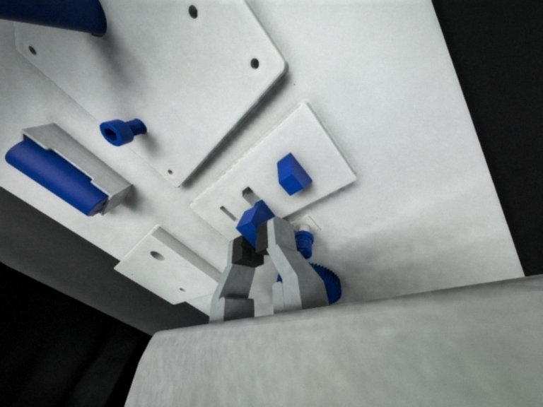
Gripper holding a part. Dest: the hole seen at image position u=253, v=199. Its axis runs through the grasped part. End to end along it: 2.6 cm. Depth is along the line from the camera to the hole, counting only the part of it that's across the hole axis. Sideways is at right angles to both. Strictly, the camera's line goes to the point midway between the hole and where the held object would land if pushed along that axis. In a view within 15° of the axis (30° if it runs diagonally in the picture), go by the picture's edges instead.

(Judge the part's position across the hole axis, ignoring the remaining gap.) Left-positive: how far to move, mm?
10.3 mm
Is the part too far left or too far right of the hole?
right
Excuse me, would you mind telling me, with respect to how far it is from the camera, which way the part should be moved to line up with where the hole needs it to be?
Nearer the camera
